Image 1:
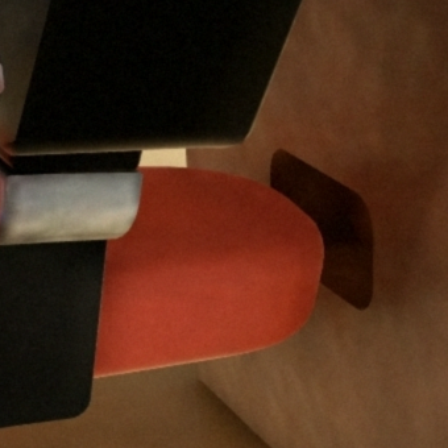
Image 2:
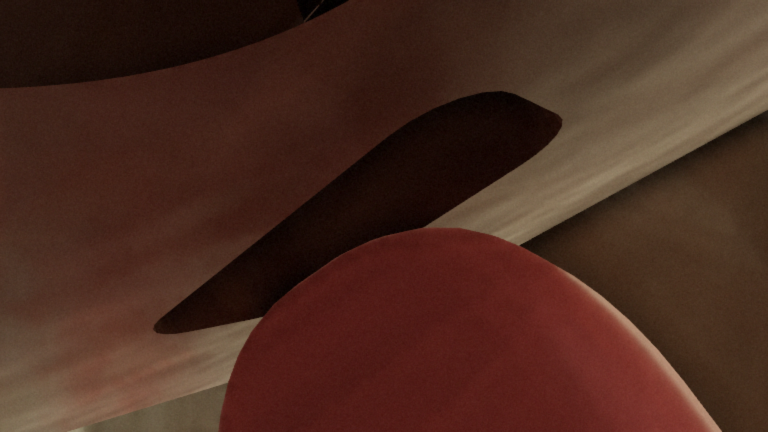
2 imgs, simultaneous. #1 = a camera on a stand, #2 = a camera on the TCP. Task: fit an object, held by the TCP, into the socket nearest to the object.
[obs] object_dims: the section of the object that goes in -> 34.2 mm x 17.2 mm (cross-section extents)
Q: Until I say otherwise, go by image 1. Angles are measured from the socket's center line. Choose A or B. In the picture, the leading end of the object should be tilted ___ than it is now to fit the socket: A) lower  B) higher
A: B
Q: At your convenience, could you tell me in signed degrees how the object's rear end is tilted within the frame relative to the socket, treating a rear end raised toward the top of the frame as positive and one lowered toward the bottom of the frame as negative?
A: +5°
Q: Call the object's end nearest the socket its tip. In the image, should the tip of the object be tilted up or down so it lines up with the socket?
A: up
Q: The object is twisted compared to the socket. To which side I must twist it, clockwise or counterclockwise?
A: Counterclockwise
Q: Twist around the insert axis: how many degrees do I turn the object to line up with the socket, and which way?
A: 10°, counterclockwise
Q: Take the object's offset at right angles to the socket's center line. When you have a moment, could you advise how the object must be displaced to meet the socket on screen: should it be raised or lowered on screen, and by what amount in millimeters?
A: Raised, 3 mm
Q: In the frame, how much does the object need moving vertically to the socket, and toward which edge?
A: 3 mm, toward the top edge
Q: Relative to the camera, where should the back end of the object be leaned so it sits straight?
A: Away from the camera
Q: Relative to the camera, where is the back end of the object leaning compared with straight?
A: Toward the camera
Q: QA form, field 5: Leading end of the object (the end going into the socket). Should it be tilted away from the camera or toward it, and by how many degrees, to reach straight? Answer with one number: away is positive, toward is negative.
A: -8°
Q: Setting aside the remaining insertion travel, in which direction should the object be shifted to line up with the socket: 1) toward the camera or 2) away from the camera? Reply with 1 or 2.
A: 1
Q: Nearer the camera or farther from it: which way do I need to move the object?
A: Nearer the camera.
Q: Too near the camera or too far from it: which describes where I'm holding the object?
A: Too far from it.
